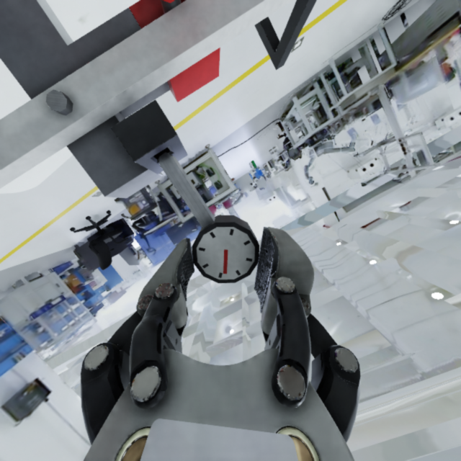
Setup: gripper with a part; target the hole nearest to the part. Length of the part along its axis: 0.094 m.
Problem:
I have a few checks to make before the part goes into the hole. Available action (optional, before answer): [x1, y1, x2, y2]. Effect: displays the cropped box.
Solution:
[120, 120, 220, 220]
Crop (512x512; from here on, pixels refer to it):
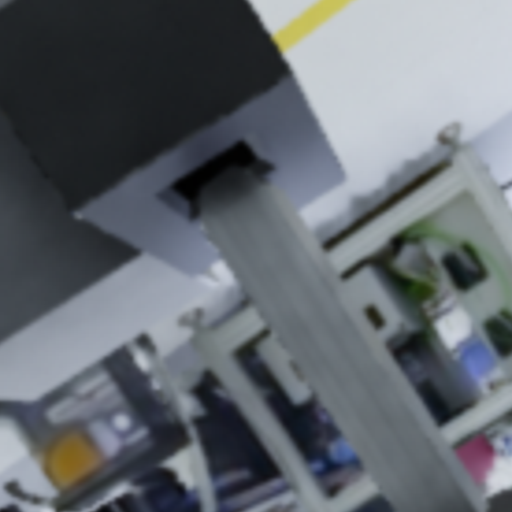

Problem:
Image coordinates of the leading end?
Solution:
[223, 177]

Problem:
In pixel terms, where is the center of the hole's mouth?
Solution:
[219, 179]

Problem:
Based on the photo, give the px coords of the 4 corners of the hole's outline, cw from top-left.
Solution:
[159, 193], [250, 136], [273, 167], [192, 219]

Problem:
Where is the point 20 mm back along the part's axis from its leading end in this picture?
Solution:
[323, 328]

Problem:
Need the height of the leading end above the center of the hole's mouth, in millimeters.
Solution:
1.3 mm

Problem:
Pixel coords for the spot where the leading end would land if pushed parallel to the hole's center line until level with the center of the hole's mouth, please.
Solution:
[216, 167]

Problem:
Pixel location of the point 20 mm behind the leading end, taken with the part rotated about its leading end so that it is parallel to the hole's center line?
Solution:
[321, 327]

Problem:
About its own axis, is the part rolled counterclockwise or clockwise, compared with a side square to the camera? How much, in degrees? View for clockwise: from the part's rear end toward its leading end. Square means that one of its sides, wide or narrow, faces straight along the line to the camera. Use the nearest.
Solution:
counterclockwise, 13.7 deg

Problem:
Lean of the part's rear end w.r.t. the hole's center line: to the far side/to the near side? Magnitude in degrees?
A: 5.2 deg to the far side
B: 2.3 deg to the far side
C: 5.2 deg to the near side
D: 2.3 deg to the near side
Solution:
A

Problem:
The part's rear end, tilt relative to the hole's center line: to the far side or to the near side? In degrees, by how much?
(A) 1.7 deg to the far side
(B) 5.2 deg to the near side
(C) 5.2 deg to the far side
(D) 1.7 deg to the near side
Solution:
C

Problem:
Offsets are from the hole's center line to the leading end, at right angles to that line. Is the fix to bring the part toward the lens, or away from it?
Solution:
Away from the lens, 3.7 mm.

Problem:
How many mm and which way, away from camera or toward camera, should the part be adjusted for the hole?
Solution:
3.7 mm away from the camera.
